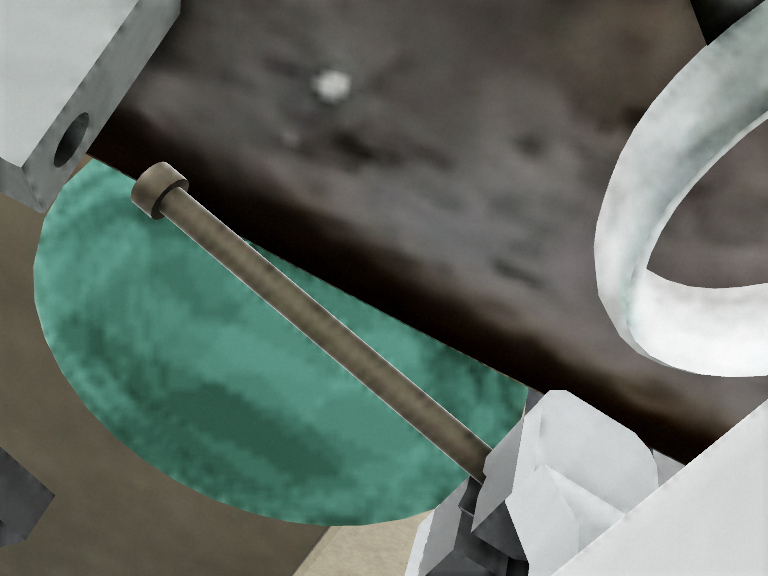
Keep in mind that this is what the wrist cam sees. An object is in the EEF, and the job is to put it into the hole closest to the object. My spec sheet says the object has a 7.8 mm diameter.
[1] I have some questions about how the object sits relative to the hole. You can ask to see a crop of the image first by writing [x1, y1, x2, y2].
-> [0, 0, 350, 350]
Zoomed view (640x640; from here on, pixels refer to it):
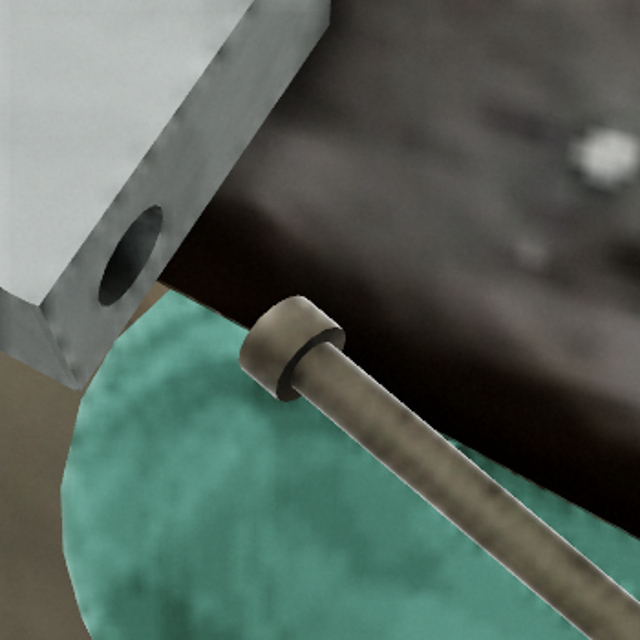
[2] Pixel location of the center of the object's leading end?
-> (274,333)
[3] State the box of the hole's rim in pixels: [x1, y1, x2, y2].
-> [98, 205, 162, 306]
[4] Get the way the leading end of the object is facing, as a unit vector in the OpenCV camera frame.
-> [-0.77, -0.63, 0.12]
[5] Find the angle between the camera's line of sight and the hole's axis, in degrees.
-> 74°
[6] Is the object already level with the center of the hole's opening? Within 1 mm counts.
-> No
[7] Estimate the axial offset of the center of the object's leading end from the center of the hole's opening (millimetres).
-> 10.3 mm
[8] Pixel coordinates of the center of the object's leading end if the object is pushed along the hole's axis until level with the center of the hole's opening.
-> (160,270)
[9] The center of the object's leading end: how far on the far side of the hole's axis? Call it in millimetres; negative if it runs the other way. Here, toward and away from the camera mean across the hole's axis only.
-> 9.1
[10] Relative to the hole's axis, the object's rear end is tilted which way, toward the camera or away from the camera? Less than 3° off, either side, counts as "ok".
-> Toward
